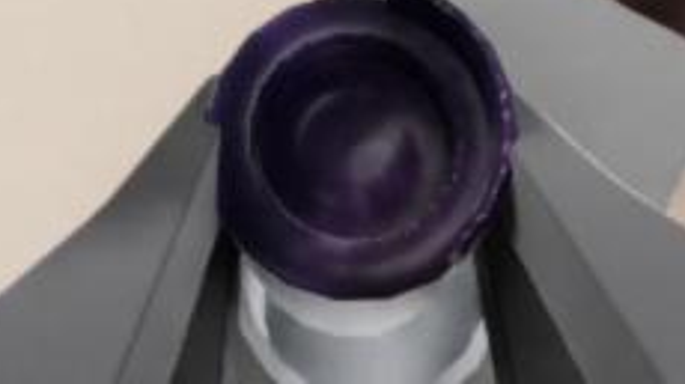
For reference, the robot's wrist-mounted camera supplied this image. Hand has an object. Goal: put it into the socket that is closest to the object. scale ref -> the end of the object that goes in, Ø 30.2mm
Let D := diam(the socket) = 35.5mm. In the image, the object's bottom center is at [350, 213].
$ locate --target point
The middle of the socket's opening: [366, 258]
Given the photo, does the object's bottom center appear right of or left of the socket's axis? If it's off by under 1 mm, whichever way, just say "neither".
left
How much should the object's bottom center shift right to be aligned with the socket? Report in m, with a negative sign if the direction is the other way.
0.0019
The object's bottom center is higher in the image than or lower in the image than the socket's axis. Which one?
higher
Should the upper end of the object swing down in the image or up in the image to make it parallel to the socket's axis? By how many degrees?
up, 5°
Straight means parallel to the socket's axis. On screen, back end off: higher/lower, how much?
Lower, 5°
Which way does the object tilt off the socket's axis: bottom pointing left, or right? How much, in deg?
left, 2°
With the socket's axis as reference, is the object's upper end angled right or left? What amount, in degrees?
right, 2°
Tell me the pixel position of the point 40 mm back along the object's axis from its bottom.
[354, 140]
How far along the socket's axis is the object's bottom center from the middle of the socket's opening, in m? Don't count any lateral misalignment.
Hard to tell when looking along the axis: roughly 0.0030 to 0.0190 m. A look from the side would settle it.
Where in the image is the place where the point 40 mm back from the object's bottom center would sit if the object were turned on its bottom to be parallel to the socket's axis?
[342, 109]
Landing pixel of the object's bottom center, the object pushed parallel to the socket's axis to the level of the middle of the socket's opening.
[352, 231]
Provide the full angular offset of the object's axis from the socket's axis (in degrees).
5°
